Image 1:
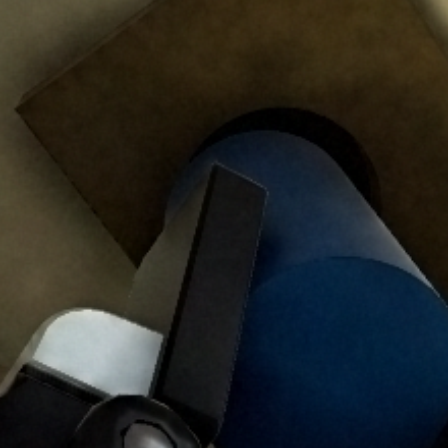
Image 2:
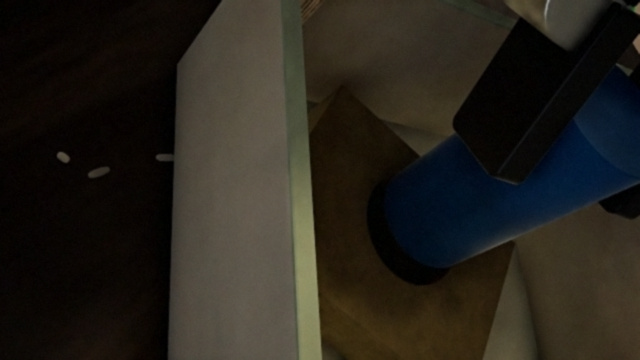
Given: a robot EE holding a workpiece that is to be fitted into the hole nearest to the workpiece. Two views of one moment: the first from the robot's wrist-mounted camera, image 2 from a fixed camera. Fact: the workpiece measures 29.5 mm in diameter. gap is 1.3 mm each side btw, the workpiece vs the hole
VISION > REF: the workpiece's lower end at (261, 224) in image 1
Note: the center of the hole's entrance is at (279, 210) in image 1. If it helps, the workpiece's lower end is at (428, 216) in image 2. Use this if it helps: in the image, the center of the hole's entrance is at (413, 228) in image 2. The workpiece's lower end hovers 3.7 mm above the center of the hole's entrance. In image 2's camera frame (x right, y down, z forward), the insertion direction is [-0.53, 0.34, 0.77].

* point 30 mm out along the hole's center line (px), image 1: (306, 258)
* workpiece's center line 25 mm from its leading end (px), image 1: (286, 280)
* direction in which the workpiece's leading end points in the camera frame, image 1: [-0.14, -0.31, 0.94]
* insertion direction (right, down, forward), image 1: [-0.11, -0.24, 0.97]
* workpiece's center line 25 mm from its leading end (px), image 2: (491, 180)
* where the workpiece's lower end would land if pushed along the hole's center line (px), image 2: (419, 220)
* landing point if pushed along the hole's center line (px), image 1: (258, 219)

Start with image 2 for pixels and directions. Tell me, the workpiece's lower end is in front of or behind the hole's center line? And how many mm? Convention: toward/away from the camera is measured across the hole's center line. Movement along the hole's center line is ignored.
3 mm behind

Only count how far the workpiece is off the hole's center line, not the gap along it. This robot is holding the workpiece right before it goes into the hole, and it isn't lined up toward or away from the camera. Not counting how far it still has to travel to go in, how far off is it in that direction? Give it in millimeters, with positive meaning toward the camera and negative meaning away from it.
-3 mm

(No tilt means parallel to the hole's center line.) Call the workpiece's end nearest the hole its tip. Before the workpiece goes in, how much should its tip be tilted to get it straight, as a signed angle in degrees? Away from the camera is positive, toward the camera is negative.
-2°

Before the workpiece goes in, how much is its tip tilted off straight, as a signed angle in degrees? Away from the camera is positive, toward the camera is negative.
+2°

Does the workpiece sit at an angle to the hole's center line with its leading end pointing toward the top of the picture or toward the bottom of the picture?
down

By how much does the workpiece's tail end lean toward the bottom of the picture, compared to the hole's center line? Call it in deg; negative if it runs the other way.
-4
